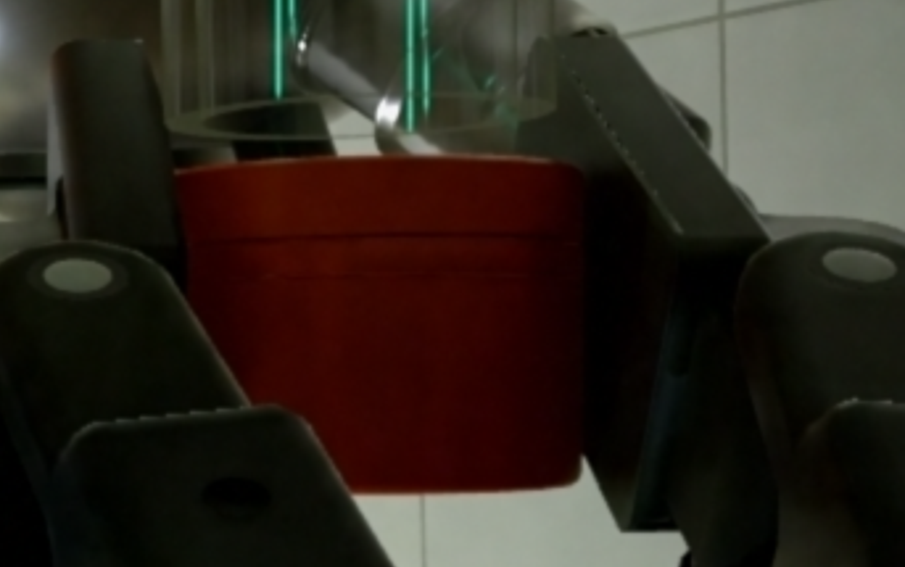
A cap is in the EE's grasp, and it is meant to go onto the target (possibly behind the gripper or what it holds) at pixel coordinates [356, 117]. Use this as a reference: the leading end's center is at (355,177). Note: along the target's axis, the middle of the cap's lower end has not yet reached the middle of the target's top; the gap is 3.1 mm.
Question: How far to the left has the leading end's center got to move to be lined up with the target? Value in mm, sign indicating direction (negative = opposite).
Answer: -0.1
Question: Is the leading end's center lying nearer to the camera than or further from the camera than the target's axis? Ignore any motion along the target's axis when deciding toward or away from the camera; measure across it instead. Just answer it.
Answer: further
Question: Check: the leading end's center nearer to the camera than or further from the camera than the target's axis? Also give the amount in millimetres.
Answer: further, 10.7 mm
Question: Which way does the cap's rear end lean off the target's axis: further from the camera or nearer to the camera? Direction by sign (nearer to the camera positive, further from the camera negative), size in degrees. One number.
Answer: 0
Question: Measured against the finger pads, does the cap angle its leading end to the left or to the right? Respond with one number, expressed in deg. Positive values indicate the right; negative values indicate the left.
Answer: 0
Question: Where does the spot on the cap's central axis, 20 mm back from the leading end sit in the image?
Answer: (357,451)
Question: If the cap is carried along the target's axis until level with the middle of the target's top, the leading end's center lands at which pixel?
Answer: (354,135)
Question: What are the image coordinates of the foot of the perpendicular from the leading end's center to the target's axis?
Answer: (357,162)
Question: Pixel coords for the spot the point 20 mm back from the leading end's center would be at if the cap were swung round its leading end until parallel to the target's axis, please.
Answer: (359,450)
